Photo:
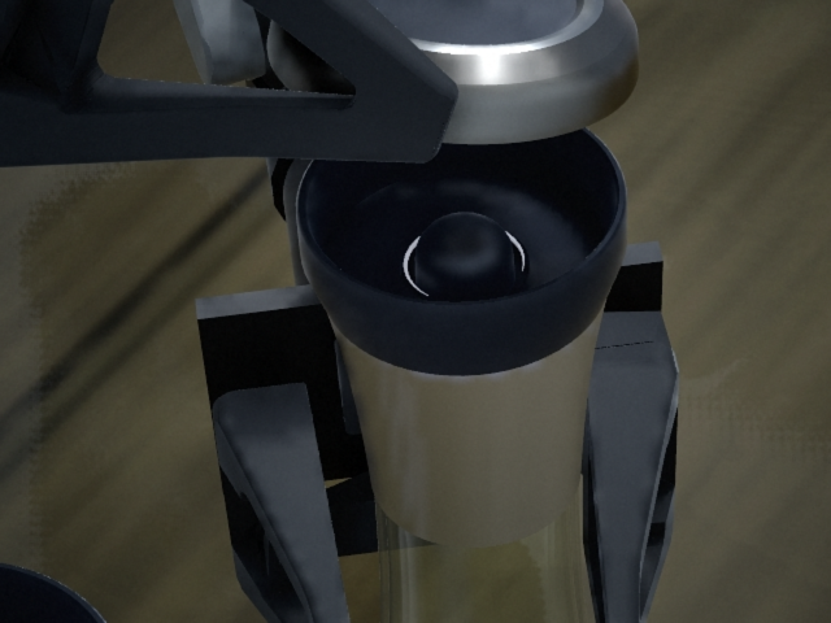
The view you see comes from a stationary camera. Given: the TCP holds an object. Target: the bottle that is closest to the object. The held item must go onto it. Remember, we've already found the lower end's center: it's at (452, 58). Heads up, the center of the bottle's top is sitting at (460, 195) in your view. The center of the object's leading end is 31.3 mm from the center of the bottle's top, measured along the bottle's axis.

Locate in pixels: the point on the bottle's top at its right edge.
(628, 186)

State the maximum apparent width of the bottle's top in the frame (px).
327 px

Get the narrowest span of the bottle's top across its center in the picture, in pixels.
211 px

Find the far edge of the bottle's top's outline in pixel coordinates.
(455, 91)

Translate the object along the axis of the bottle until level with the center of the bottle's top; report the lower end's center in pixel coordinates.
(460, 197)

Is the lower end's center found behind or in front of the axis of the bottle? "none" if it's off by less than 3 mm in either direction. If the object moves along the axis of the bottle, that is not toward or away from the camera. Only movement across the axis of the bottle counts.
none

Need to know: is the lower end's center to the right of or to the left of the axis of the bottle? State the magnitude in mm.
Left, 0.1 mm

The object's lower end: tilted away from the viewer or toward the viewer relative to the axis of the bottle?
Toward

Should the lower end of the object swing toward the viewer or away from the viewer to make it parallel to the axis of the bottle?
Away

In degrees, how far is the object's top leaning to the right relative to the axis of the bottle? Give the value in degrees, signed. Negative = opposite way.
7

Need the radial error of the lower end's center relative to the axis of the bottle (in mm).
0.6 mm
